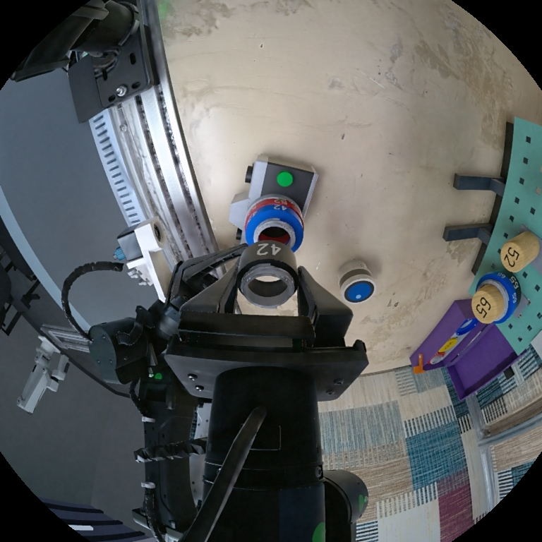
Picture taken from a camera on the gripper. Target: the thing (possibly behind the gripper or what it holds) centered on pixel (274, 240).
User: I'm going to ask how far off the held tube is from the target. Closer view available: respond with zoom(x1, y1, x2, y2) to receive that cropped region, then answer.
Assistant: zoom(200, 210, 300, 310)
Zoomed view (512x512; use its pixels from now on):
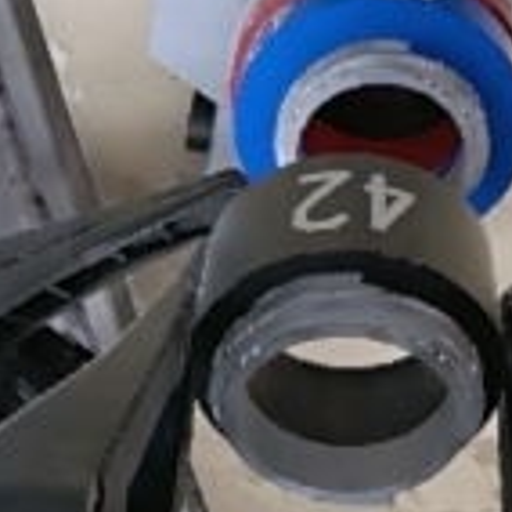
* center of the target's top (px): (380, 157)
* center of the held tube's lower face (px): (349, 274)
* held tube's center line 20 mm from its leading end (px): (347, 352)
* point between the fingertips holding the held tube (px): (348, 317)
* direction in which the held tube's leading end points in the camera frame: [0.01, -0.65, 0.76]
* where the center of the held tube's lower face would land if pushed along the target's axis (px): (355, 170)

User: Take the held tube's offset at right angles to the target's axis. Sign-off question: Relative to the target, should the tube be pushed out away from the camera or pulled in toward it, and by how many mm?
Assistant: In toward the camera, 3.1 mm

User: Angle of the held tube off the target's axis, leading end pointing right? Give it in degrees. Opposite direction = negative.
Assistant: -0.8
